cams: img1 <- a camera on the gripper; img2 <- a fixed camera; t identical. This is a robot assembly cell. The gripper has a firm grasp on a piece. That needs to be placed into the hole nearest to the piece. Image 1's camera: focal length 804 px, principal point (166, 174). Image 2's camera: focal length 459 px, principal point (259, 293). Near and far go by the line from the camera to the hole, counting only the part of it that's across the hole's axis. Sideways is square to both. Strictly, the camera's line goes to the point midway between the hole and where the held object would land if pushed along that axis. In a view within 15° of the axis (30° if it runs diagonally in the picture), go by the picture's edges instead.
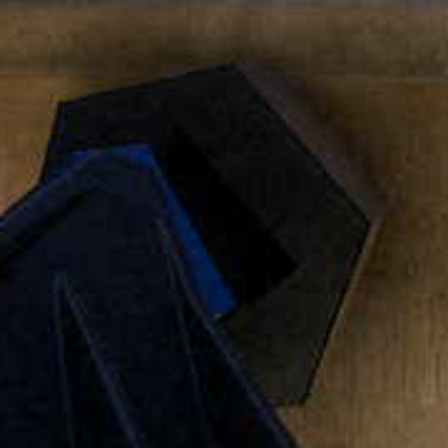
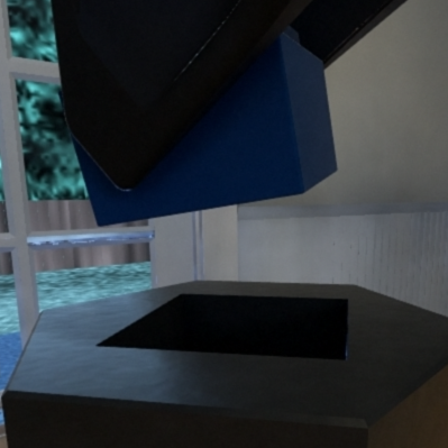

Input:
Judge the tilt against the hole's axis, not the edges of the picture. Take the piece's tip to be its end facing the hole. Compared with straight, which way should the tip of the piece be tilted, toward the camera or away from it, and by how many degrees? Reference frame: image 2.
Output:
Toward the camera, 4.2°
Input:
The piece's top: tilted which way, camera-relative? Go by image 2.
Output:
Toward the camera.
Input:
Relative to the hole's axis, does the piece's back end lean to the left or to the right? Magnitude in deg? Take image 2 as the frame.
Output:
10.6° left
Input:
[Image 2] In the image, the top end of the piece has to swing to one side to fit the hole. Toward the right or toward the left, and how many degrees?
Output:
Toward the right, 10.6°
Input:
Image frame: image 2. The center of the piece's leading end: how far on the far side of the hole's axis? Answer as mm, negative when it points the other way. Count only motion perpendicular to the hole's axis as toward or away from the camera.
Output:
+1.7
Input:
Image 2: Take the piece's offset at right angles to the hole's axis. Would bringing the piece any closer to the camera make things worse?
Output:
No
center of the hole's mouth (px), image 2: (243, 318)
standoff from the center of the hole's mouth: 21.2 mm
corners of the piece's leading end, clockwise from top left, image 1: (37, 230), (147, 142), (237, 305), (111, 378)
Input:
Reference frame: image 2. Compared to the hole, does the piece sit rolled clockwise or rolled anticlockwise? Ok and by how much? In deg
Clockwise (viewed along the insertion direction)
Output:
6.8° clockwise
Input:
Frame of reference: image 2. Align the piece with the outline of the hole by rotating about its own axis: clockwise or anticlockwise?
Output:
anticlockwise
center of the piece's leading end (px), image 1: (129, 264)
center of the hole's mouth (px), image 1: (175, 250)
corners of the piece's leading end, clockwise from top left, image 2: (96, 227), (188, 196), (338, 170), (303, 194)
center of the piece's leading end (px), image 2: (231, 195)
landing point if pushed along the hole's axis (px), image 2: (233, 316)
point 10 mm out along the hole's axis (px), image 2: (242, 262)
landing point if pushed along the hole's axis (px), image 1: (173, 238)
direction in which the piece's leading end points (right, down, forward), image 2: [0.19, 0.94, 0.29]
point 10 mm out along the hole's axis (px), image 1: (156, 262)
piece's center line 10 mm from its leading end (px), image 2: (219, 134)
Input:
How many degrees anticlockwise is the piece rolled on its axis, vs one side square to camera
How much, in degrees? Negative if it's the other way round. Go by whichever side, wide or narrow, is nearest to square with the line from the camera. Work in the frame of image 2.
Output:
-21.4
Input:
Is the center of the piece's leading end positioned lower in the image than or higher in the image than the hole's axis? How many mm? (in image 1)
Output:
2.3 mm higher
